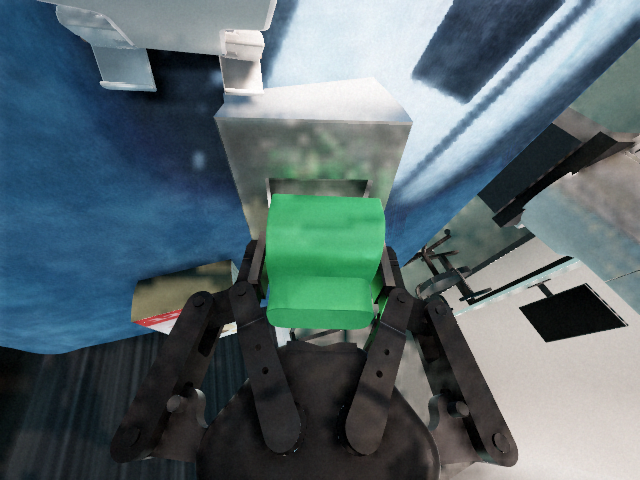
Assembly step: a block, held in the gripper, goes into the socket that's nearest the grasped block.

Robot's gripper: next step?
Move the block 3.7 mm left and 4.5 mm towards the camera. Then slide it straight in.

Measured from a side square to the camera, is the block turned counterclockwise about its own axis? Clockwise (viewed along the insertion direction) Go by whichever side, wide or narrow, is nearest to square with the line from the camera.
No

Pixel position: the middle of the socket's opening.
(316, 216)

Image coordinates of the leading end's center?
(321, 230)

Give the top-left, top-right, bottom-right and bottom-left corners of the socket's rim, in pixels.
(260, 177), (373, 179), (357, 245), (273, 244)

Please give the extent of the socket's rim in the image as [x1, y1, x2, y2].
[260, 177, 373, 245]

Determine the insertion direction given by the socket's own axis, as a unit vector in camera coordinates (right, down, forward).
[-0.01, -0.76, 0.65]

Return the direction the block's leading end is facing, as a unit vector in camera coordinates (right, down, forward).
[0.01, -0.76, 0.65]

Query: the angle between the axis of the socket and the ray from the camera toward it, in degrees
43

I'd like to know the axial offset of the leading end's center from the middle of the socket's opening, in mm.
9.2

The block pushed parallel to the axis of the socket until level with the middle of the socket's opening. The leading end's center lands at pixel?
(321, 221)

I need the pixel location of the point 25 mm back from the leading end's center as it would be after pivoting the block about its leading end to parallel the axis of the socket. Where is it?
(322, 259)
